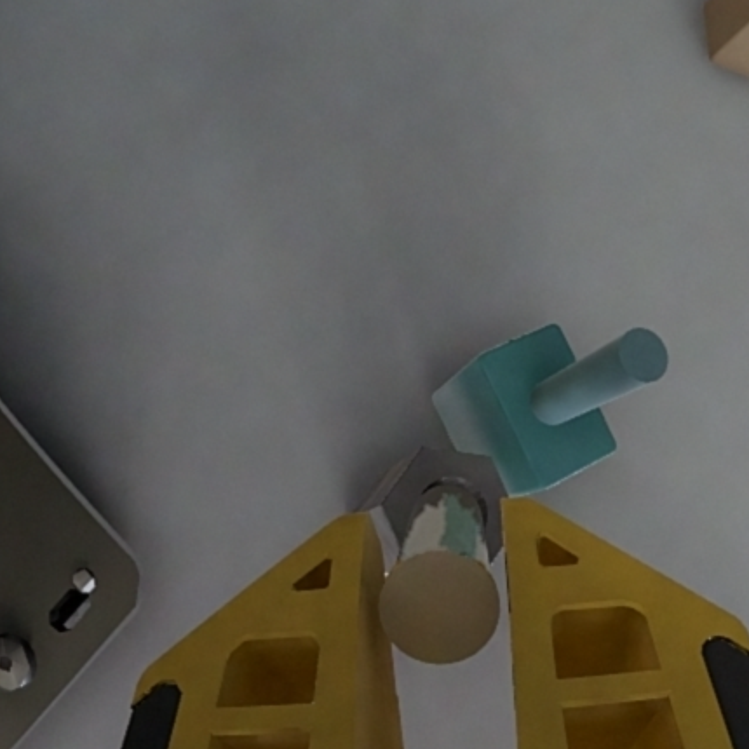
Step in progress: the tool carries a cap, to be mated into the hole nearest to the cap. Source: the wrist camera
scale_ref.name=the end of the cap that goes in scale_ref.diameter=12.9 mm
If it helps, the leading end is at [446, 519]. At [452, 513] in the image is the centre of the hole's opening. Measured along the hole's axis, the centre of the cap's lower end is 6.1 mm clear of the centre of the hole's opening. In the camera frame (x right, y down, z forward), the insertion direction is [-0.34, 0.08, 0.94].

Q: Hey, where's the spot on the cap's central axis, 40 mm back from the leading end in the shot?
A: [440, 596]
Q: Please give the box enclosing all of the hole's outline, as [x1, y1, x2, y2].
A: [416, 476, 487, 550]
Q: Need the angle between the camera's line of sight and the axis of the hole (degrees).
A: 16.8 degrees
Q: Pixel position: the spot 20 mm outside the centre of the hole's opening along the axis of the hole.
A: [487, 504]
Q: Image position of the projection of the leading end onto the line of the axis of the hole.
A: [462, 511]
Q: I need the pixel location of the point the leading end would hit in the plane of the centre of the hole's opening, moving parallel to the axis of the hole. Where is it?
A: [437, 521]
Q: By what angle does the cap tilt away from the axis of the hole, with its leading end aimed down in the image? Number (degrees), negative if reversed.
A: -13.0
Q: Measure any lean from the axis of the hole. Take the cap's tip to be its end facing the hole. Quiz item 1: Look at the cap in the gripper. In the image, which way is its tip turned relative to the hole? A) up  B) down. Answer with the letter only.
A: A
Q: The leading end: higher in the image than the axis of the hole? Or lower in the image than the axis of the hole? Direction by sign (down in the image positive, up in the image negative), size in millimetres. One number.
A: 0.8
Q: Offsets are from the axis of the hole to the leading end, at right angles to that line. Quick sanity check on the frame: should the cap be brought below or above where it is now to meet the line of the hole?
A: Above
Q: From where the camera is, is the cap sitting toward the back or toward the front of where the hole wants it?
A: front
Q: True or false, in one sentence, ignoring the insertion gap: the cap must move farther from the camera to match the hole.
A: True, it must move farther from the camera.
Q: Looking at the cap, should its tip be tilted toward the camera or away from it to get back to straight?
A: toward
